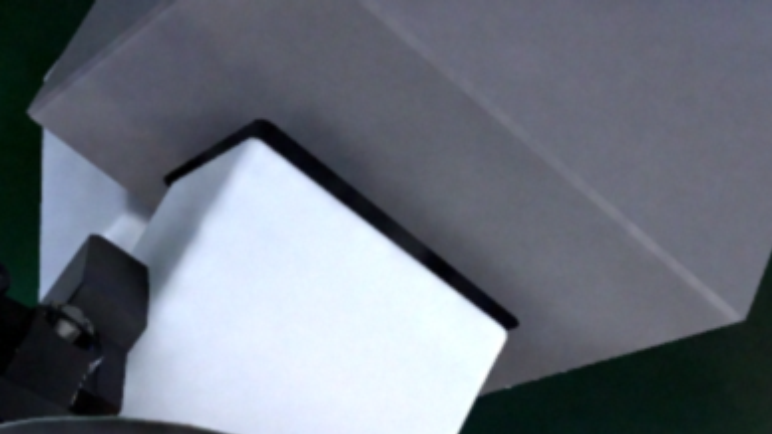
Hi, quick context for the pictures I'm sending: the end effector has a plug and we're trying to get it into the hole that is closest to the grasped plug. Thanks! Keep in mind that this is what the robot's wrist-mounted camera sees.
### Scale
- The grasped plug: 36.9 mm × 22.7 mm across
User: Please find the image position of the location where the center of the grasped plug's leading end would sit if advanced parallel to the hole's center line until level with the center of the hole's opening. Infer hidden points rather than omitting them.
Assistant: [356, 222]
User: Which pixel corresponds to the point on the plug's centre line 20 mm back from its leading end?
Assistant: [258, 400]
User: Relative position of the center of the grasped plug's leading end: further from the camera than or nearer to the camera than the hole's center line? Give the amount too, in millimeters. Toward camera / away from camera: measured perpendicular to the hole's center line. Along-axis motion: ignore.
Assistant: nearer, 7.8 mm
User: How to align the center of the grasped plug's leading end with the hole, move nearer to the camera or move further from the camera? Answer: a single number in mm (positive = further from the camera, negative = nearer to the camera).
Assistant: 7.8
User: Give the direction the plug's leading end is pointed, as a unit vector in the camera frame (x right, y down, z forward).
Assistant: [0.45, -0.83, 0.33]
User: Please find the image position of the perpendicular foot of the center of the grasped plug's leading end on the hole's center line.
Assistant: [323, 281]
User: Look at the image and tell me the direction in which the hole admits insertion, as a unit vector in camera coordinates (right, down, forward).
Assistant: [0.40, -0.82, 0.40]
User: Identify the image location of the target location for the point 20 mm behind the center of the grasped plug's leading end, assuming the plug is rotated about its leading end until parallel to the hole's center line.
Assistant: [266, 398]
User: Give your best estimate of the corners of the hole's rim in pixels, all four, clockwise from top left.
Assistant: [158, 179], [262, 115], [525, 324], [402, 365]
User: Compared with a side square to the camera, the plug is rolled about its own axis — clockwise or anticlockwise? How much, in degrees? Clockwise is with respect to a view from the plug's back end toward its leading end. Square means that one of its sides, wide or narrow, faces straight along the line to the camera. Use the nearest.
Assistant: clockwise, 18°
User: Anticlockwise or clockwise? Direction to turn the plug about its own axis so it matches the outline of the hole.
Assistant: clockwise
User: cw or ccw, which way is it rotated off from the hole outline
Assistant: ccw
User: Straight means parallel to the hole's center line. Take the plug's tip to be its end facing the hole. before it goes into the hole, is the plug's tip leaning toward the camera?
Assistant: yes
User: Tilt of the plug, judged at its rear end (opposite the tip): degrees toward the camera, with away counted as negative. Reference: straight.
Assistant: -5°
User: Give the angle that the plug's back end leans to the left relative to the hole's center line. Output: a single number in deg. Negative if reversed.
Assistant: 2
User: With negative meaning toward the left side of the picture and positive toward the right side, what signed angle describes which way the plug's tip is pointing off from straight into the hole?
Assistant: +2°
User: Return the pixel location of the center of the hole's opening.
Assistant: [338, 251]
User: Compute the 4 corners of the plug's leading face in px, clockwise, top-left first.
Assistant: [171, 179], [255, 130], [514, 331], [412, 358]
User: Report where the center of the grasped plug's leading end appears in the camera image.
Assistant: [340, 253]
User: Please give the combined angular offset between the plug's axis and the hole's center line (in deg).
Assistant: 5°
